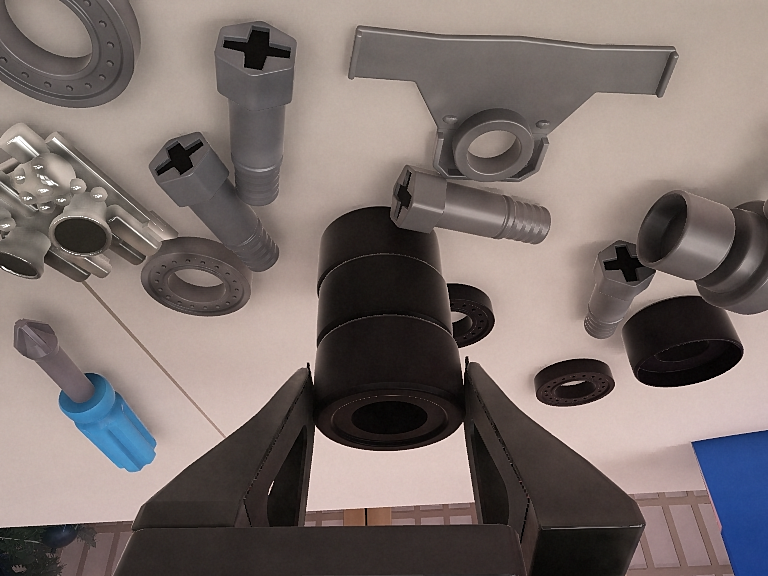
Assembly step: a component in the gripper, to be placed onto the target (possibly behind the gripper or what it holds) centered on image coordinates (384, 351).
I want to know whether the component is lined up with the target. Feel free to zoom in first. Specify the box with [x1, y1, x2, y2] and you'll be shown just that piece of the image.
[200, 190, 490, 480]
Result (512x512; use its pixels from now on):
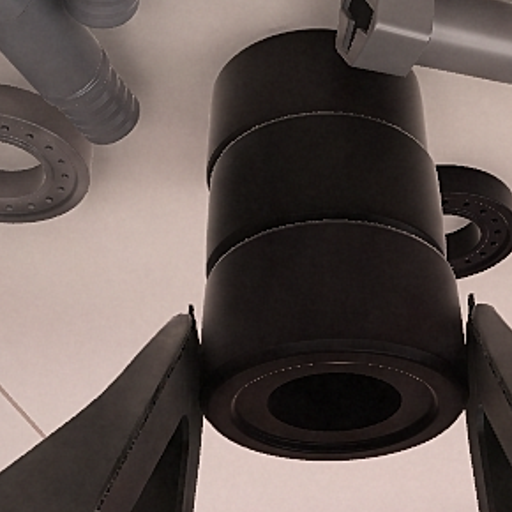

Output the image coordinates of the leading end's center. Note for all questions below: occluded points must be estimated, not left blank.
(330,290)

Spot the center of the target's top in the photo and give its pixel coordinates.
(326,284)

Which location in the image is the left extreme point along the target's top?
(207,287)

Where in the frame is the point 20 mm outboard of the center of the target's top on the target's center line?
(328,385)

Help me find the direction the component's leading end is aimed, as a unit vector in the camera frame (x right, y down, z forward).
[-0.02, -0.78, 0.62]

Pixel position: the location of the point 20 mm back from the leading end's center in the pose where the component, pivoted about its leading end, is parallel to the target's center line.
(333,395)

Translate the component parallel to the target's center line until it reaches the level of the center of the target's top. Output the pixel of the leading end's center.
(330,274)

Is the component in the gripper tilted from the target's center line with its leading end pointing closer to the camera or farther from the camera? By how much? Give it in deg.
farther, 2°

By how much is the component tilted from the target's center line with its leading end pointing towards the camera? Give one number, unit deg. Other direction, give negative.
-2

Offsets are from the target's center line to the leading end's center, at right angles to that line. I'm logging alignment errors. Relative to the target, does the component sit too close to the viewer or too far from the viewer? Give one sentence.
It sits too close to the viewer.

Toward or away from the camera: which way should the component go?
Away from the camera

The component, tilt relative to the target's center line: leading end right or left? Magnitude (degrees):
0°

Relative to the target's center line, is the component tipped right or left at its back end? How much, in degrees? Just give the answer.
0°
